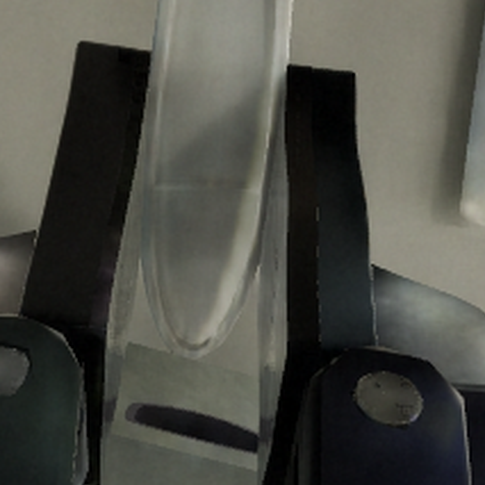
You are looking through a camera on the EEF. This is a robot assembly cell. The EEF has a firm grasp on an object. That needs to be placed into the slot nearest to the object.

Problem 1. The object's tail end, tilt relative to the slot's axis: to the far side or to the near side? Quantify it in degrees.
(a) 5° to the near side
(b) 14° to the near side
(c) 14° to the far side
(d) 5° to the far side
a
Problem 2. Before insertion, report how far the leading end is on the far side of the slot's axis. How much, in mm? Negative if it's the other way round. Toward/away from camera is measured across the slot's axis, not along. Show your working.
Leading end at (190, 353), slot at (198, 426)
Gap along the axis ≈ 8.1 mm
Pushed straight in, it lands at (167, 405)
Its miss has a component of 6.1 px to the far side
Scale that way ≈ 5.71 px/mm
Offset = 6.1 / 5.71 = 1.1 mm
So: 1.1
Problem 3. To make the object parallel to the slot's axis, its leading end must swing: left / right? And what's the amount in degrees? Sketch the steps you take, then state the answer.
Leading end at (190, 353)
30 mm back along its center line: (215, 118)
If it were straight, that would be at (291, 129)
The difference has a component of 72.1 px left
At about 10.38 px/mm, that's 72.1 / 10.38 = 6.9 mm
Its tail end leans asin(6.9 / 30) = 13° that way, so its leading end points right
So: 13° left
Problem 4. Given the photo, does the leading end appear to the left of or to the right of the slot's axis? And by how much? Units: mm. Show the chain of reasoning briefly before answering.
Leading end at (190, 353), slot at (198, 426)
Gap along the axis ≈ 8.1 mm
Pushed straight in, it lands at (167, 405)
Its miss has a component of 36.9 px left
Scale that way ≈ 8.89 px/mm
Offset = 36.9 / 8.89 = 4.2 mm
So: 4.2 mm left
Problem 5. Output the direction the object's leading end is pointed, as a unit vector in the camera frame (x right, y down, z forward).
[-0.10, 0.75, 0.65]
